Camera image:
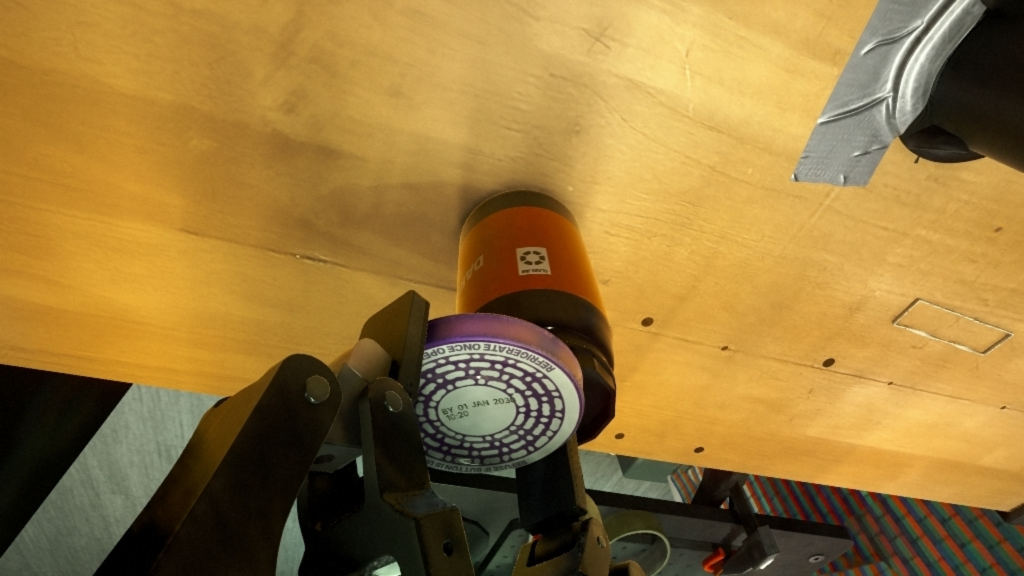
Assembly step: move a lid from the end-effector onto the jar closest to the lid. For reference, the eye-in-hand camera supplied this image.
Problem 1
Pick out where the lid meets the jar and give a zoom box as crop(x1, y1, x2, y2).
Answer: crop(240, 20, 750, 530)
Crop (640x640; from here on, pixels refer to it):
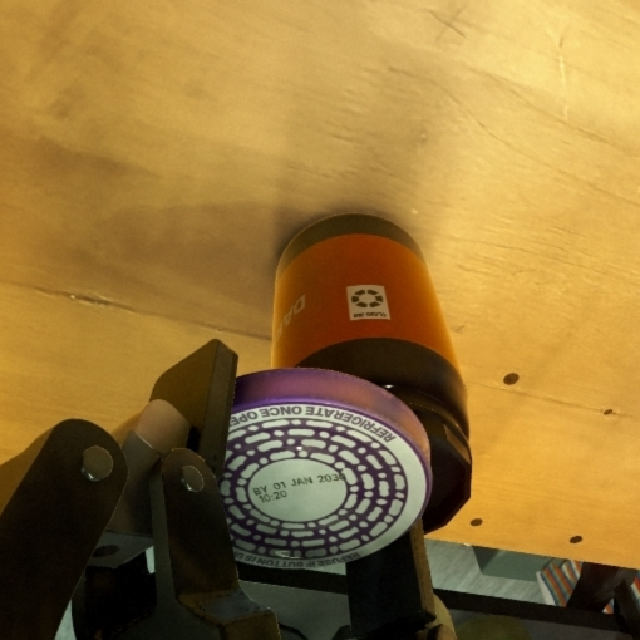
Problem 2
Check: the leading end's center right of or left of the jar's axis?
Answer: Left
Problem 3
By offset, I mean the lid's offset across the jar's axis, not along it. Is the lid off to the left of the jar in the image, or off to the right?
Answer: It's off to the left.
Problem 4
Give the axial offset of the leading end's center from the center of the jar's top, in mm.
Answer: 19
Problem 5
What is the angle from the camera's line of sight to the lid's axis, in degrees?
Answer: 50
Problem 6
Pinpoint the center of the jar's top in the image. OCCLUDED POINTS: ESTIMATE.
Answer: x=379, y=492
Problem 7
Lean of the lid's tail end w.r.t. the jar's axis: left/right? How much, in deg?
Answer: 1° left
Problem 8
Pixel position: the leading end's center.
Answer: x=298, y=465
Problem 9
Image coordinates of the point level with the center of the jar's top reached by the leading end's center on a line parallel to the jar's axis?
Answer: x=298, y=413
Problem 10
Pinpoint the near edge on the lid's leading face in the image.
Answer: x=284, y=366
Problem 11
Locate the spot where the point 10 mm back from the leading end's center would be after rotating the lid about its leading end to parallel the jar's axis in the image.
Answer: x=298, y=497
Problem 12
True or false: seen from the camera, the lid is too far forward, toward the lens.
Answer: True
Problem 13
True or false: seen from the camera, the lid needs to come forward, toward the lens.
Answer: False
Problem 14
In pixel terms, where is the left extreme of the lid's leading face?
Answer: x=166, y=473
